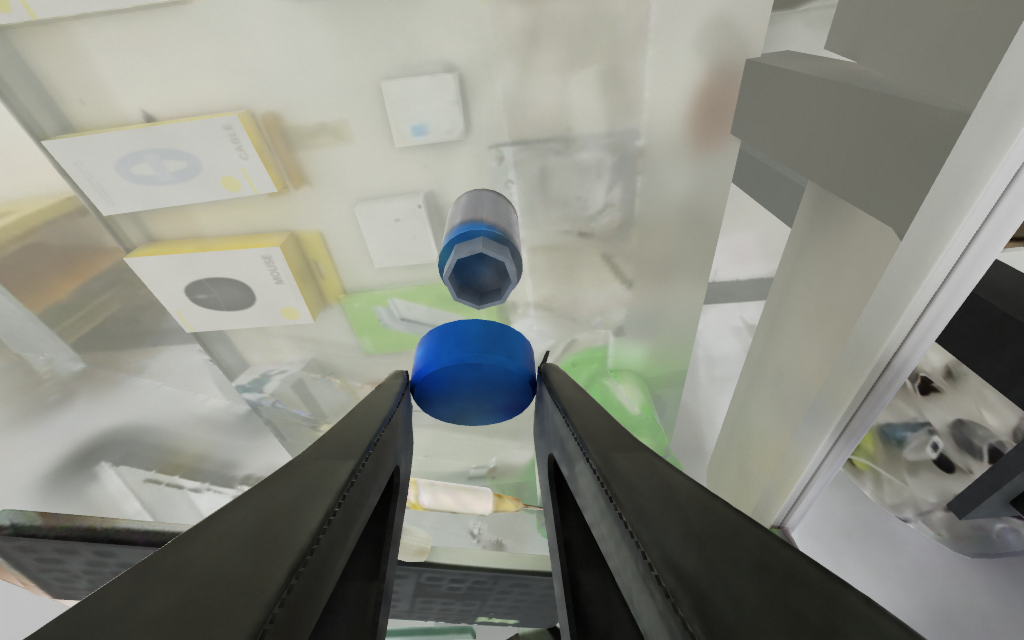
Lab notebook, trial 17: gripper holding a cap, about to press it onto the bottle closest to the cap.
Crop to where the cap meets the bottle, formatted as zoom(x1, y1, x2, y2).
zoom(310, 240, 580, 510)
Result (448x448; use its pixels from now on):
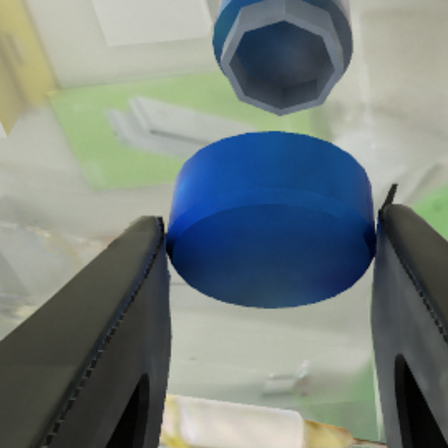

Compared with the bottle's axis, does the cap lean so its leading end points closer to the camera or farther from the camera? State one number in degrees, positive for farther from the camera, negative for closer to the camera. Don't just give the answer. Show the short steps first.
Leading end at (273, 197)
10 mm back along its center line: (272, 262)
If it were straight, that would be at (270, 255)
The difference has a component of 8.3 px farther from the camera
At about 5.43 px/mm, that's 8.3 / 5.43 = 1.5 mm
Its tail end leans asin(1.5 / 10) = 9° that way, so its leading end points closer to the camera
Answer: -9

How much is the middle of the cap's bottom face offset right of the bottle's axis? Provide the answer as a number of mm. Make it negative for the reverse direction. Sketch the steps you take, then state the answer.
Leading end at (273, 197), bottle at (281, 67)
Gap along the axis ≈ 31.5 mm
Pushed straight on, it lands at (281, 66)
Its miss has a component of 0.9 px left
Scale that way ≈ 5.93 px/mm
Offset = 0.9 / 5.93 = 0.2 mm
Answer: -0.2

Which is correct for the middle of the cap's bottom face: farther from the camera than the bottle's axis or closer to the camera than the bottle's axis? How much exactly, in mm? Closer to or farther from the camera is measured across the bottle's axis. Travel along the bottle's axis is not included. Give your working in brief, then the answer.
Leading end at (273, 197), bottle at (281, 67)
Gap along the axis ≈ 31.5 mm
Pushed straight on, it lands at (281, 66)
Its miss has a component of 1.1 px closer to the camera
Scale that way ≈ 4.96 px/mm
Offset = 1.1 / 4.96 = 0.2 mm
Answer: closer, 0.2 mm

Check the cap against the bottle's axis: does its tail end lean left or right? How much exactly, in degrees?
right, 1 deg

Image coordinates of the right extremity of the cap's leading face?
(371, 199)

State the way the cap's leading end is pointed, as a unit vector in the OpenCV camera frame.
[-0.04, -0.74, 0.67]

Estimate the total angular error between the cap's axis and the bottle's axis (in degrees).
9 deg
